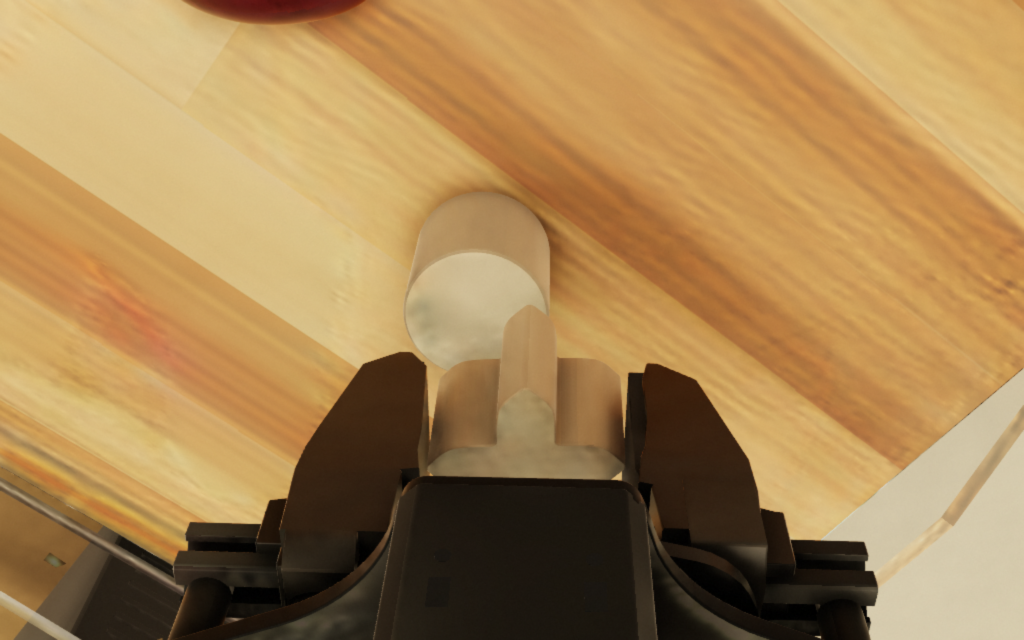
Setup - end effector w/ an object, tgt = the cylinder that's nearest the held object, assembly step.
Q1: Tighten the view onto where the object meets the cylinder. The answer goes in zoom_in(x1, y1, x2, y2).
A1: zoom_in(330, 120, 740, 530)
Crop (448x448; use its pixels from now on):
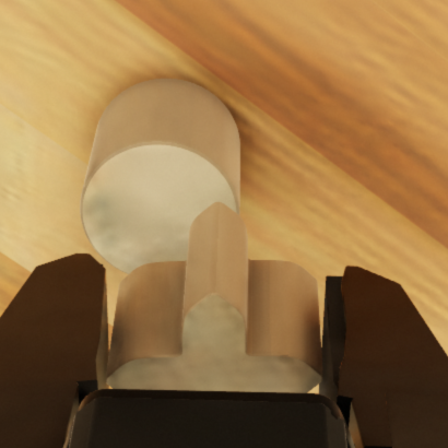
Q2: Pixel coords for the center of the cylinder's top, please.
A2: [159, 214]
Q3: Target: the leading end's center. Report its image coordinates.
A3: [217, 283]
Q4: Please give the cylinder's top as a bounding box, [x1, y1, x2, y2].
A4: [79, 142, 239, 283]
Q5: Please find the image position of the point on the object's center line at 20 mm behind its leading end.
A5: [214, 361]
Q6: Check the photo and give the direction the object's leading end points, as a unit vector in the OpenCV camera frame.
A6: [0.04, -0.57, 0.82]
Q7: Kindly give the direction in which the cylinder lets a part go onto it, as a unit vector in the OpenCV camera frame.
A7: [0.03, -0.48, 0.88]
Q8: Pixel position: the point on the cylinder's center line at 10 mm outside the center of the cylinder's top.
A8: [156, 242]
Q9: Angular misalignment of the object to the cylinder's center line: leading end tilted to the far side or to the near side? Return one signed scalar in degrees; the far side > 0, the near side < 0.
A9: -6
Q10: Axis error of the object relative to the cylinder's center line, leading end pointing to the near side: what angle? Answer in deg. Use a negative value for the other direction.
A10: 6
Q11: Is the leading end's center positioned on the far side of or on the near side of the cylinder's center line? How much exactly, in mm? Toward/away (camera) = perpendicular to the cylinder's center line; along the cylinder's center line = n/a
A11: far side, 2 mm
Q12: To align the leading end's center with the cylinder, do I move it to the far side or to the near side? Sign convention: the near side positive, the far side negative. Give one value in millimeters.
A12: 2
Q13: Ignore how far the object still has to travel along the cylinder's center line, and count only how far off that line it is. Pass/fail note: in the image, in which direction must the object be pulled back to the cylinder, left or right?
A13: Left
